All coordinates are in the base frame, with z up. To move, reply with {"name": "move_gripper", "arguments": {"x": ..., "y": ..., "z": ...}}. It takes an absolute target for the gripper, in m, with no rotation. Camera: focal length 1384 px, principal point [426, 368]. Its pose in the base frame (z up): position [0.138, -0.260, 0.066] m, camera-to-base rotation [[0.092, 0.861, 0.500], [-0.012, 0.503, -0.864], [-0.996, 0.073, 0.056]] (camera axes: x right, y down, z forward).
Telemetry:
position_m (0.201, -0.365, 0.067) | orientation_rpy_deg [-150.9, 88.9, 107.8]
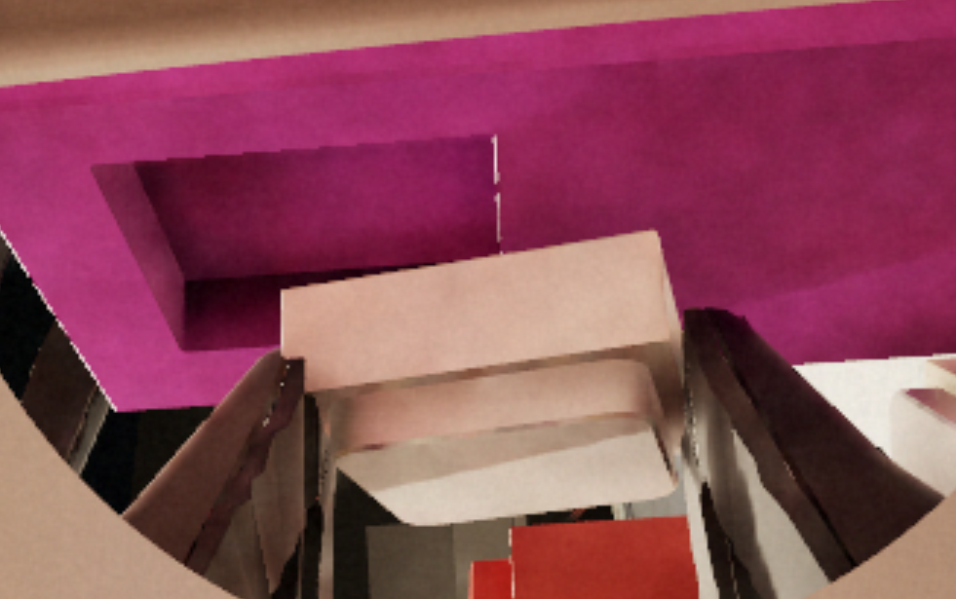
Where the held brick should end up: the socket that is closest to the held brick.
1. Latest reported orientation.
[-150.9, 88.9, 107.8]
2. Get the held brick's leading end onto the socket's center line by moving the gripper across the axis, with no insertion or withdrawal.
{"name": "move_gripper", "arguments": {"x": 0.197, "y": -0.362, "z": 0.083}}
